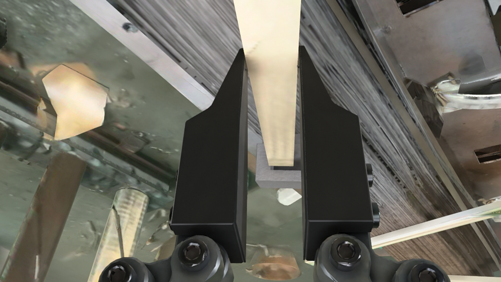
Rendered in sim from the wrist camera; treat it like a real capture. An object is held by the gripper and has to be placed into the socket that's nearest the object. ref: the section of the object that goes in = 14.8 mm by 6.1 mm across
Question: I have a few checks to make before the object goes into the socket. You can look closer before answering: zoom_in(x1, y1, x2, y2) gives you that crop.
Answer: zoom_in(250, 100, 350, 200)
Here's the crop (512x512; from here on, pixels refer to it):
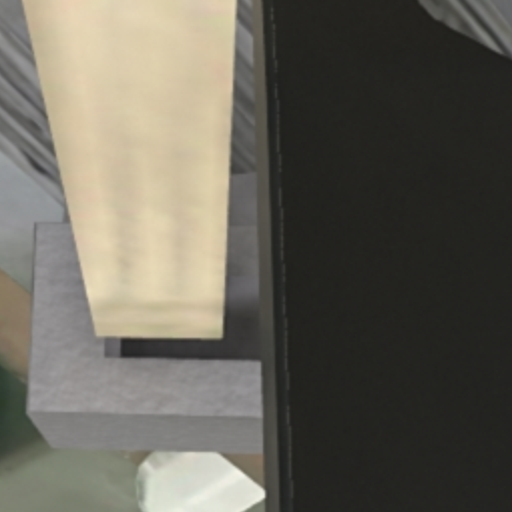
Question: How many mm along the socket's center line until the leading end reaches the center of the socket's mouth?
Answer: Unclear from nearly end-on: roughly 0 to 13 mm. A side view would help.
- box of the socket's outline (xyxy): [103, 273, 266, 361]
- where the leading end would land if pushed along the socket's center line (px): [161, 316]
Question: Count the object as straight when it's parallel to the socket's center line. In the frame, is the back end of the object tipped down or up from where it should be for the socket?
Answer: up
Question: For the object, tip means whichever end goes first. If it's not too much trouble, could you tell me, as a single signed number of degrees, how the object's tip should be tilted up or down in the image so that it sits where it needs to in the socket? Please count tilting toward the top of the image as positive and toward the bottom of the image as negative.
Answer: +3°
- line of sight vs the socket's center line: 10 degrees
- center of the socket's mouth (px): [185, 317]
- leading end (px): [160, 312]
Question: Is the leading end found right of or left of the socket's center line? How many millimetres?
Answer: left, 3 mm
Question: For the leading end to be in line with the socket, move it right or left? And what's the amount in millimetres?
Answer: right, 3 mm
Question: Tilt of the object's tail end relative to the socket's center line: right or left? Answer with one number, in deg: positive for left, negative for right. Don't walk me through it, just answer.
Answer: -1
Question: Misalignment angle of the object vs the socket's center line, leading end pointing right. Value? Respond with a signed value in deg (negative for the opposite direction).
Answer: -1
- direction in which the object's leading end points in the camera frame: [0.08, 0.27, 0.96]
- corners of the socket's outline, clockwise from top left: [106, 273], [266, 276], [265, 361], [103, 357]
